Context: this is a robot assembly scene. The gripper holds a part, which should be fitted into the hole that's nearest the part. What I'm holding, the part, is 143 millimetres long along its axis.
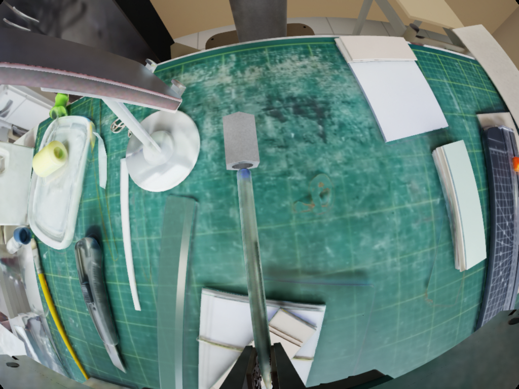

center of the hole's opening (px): [242, 166]
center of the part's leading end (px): [243, 170]
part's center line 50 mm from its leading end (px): [251, 247]
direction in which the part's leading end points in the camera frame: [-0.11, -0.93, 0.35]
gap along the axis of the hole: 6 mm
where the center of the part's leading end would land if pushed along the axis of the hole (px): [242, 162]
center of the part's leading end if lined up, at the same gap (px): [243, 174]
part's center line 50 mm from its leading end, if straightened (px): [252, 247]
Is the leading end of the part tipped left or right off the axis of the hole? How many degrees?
0 degrees
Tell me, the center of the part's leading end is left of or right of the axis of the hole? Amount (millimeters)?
0 mm
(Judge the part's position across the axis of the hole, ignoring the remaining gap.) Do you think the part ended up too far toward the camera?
Yes
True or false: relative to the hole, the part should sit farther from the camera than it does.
True
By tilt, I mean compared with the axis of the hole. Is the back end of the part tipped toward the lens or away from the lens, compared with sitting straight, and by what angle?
Toward the lens, 14°
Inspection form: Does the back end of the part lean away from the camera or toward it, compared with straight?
The back end leans 14° toward the camera.
